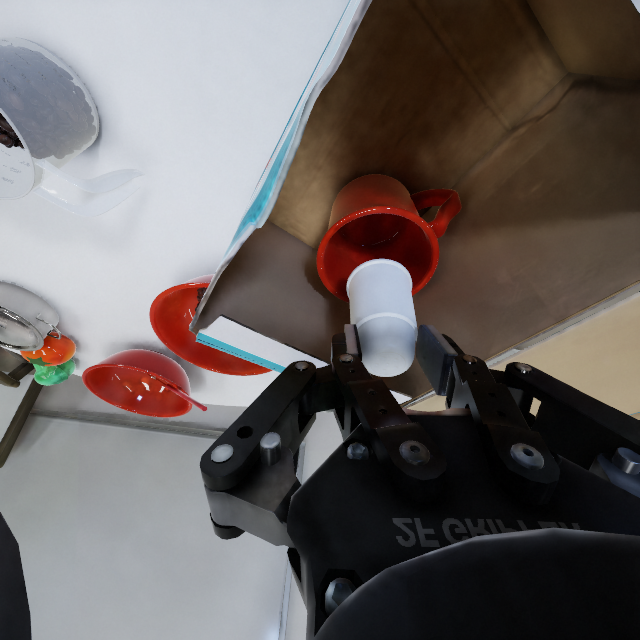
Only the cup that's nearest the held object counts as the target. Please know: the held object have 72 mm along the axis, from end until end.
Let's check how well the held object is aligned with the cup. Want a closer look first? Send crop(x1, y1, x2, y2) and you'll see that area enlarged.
crop(250, 190, 490, 430)
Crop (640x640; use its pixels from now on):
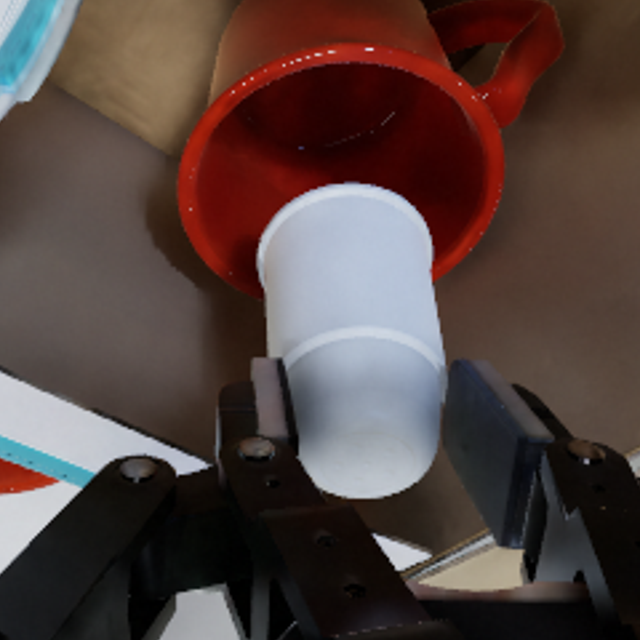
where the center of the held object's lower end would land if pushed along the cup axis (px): (338, 209)
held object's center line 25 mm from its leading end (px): (349, 315)
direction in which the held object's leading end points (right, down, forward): [0.08, -0.67, 0.74]
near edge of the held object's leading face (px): (335, 181)

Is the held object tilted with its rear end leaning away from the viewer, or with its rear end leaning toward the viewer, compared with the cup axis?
toward
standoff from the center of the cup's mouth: 20.1 mm
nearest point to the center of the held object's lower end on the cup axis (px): (341, 246)

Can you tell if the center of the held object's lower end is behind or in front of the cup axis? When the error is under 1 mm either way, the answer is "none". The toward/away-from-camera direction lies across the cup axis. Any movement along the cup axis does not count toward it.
behind
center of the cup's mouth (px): (336, 200)
